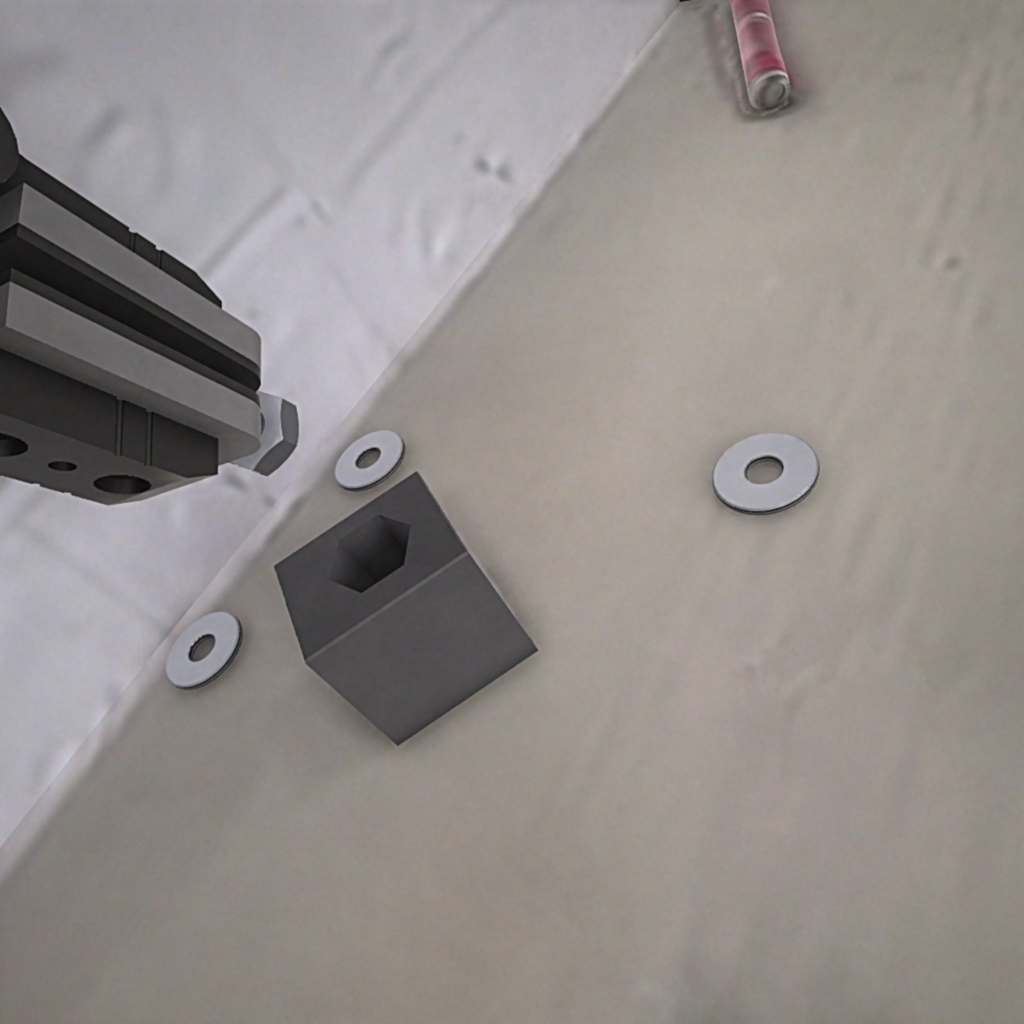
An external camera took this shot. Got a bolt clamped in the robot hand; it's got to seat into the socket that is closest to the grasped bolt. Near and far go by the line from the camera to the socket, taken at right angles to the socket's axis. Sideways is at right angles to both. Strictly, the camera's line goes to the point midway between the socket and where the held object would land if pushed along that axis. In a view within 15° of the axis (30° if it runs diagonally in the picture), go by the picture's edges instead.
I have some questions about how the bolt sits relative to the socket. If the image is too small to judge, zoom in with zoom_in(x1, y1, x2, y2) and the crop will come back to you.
zoom_in(220, 360, 520, 660)
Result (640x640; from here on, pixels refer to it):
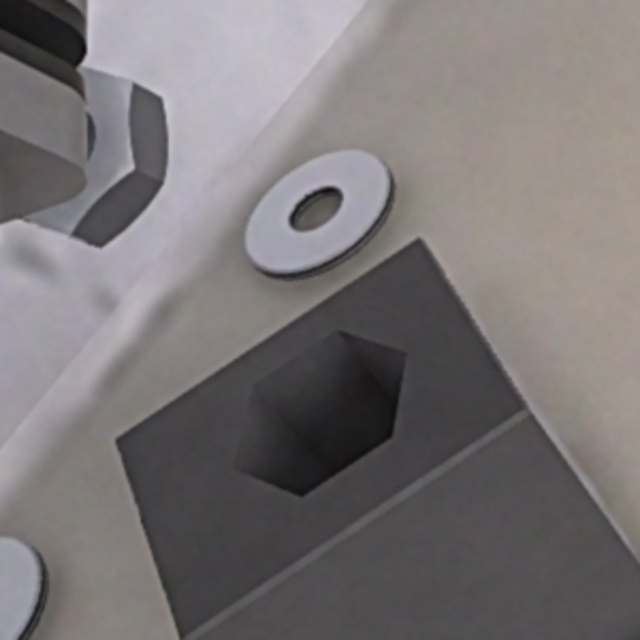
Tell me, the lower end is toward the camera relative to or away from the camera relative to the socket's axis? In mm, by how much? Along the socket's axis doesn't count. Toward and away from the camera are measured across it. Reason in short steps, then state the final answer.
Lower end at [105, 165], socket at [320, 410]
Gap along the axis ≈ 28.7 mm
Pushed straight in, it lands at [307, 401]
Its miss has a component of 15.4 px away from the camera
Scale that way ≈ 7.71 px/mm
Offset = 15.4 / 7.71 = 2.0 mm
Answer: Away, 2.0 mm
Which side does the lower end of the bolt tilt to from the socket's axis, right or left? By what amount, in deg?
Right, 18°
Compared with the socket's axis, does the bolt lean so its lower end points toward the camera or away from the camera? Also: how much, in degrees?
Away, 15°
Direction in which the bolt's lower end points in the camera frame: [0.45, 0.25, 0.86]
